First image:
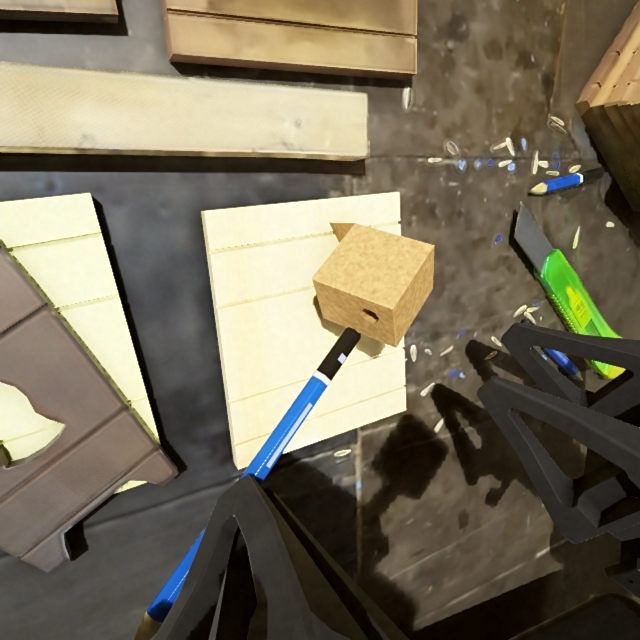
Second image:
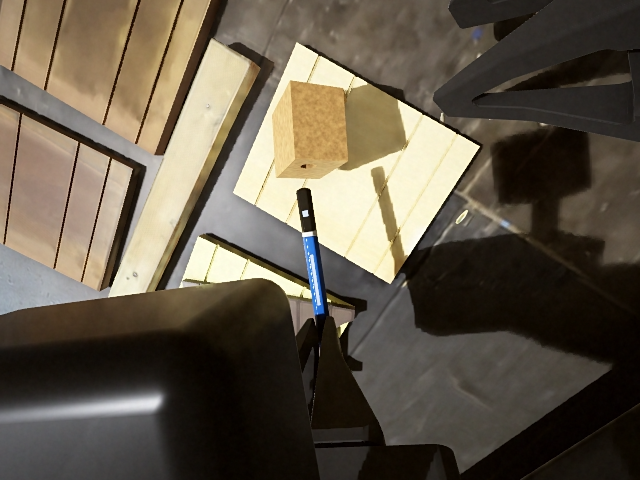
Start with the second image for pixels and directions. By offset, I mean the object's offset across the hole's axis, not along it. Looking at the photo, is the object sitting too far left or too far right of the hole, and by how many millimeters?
Too far left, 3.6 mm
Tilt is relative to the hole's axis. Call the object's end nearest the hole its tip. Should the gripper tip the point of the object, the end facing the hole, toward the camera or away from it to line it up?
Away from it
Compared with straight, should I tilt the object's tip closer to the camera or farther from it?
Farther from the camera.
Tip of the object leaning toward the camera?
Yes
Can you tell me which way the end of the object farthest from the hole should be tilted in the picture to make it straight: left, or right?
Left
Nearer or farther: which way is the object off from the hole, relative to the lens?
Nearer
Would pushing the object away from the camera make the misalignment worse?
No
